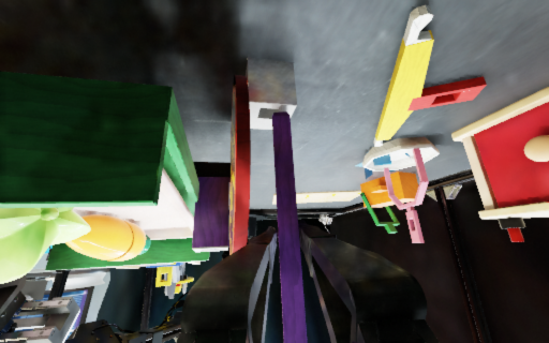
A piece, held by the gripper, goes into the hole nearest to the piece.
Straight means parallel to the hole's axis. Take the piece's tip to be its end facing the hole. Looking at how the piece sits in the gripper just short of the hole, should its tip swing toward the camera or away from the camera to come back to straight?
Its tip should swing 2° away from the camera.

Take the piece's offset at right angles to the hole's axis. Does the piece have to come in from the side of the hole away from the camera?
No

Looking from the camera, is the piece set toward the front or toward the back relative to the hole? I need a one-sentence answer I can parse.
It is set toward the front.

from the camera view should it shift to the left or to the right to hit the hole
to the left

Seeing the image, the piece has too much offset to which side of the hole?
The right

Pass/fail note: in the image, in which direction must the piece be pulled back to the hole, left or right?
Left

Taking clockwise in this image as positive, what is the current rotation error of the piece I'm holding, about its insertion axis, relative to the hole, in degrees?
-14°
